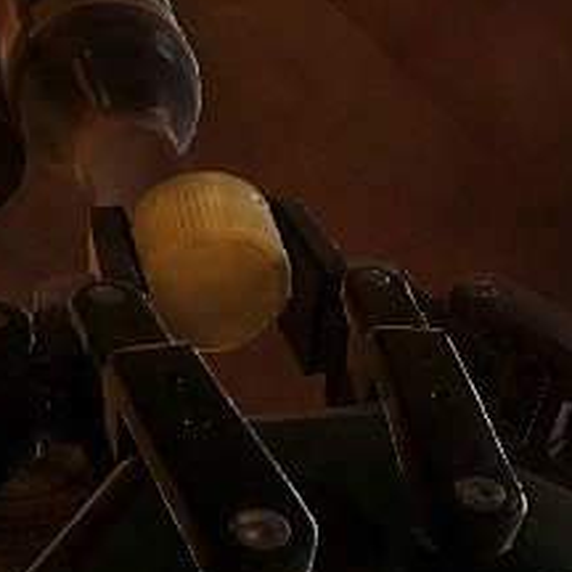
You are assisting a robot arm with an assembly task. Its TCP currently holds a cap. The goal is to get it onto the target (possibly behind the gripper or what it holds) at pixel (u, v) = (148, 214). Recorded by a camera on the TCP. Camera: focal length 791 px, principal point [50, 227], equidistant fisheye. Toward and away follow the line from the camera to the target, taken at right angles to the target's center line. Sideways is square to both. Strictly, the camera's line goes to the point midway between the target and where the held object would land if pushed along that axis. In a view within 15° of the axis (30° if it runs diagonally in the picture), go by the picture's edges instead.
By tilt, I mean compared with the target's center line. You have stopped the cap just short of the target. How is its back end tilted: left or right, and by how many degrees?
Left, 4°
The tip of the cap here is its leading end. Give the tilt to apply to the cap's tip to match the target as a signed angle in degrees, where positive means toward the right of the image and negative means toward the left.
-4°
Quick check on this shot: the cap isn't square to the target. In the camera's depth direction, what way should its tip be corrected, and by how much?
Toward the camera, 3°
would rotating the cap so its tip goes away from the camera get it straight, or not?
no
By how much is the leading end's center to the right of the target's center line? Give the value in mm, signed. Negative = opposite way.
8.3
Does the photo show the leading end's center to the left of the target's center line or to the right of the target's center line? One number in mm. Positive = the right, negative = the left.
8.3
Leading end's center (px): [197, 238]
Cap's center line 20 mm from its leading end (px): [213, 300]
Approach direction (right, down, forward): [-0.09, -0.60, 0.80]
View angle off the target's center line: 38°
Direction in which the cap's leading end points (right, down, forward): [-0.01, -0.58, 0.81]
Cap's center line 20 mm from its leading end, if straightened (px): [221, 301]
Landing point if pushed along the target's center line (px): [183, 203]
